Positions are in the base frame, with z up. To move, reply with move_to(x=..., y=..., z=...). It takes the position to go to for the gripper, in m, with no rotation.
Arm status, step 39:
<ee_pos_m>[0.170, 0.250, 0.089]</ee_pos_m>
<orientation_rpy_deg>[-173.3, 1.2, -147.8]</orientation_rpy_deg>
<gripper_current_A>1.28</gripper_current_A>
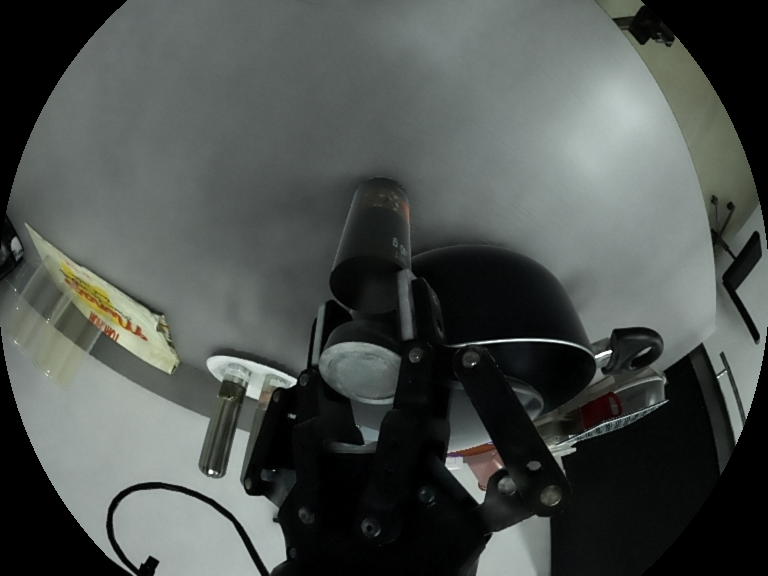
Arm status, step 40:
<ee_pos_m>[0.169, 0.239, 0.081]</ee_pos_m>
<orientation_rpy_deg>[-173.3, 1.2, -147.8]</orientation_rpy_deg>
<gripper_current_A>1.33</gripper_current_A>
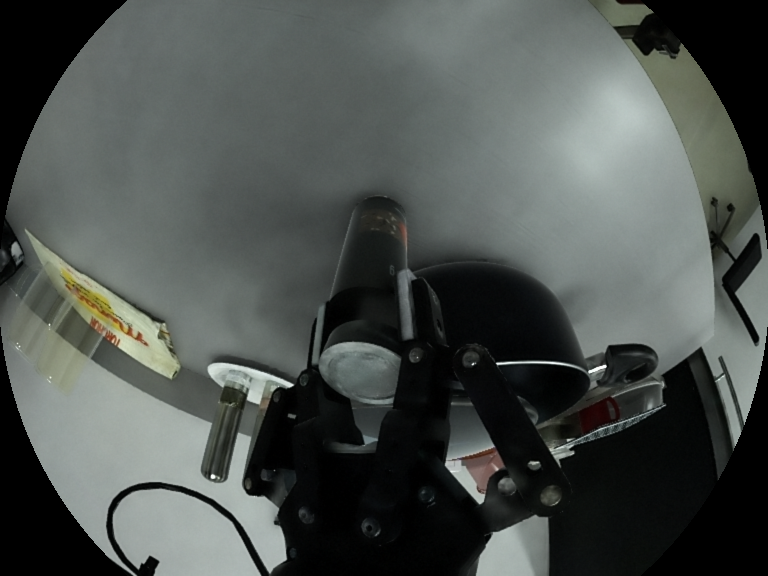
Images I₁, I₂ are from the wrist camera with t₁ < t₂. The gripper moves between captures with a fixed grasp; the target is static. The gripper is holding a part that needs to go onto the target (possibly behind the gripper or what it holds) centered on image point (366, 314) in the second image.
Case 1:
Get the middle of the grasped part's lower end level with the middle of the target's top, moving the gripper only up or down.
move_to(x=0.169, y=0.239, z=0.057)

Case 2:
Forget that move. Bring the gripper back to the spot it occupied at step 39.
move_to(x=0.170, y=0.250, z=0.089)
